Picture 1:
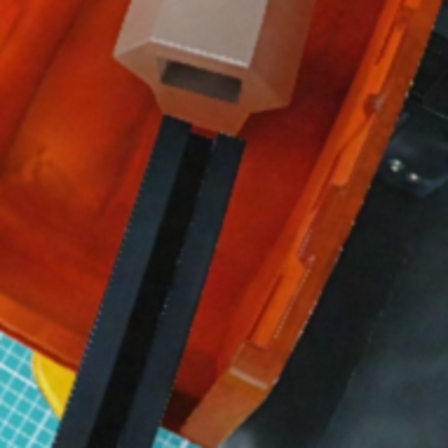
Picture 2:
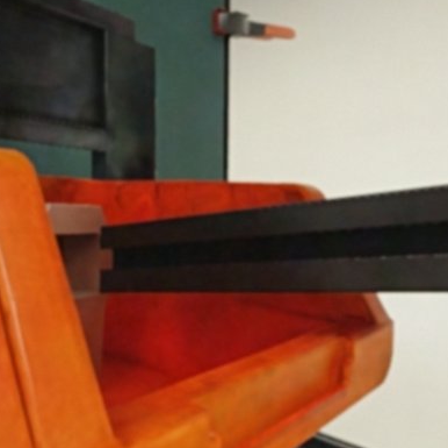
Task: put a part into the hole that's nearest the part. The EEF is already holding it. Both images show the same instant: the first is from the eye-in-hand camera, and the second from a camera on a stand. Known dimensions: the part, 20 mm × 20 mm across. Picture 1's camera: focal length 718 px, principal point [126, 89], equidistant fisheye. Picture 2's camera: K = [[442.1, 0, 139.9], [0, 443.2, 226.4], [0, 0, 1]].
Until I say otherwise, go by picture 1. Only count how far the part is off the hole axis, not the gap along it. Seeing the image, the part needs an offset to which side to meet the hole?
The left

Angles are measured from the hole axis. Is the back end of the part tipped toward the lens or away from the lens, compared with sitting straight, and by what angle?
Toward the lens, 6°

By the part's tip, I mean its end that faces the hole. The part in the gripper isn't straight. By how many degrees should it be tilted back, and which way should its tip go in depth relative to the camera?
6°, tip toward the camera

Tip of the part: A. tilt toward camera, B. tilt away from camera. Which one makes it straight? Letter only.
A

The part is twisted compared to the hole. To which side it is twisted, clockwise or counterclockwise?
Clockwise

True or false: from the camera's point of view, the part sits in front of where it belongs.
True

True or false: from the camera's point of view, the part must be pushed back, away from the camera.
True

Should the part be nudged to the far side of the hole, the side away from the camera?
Yes
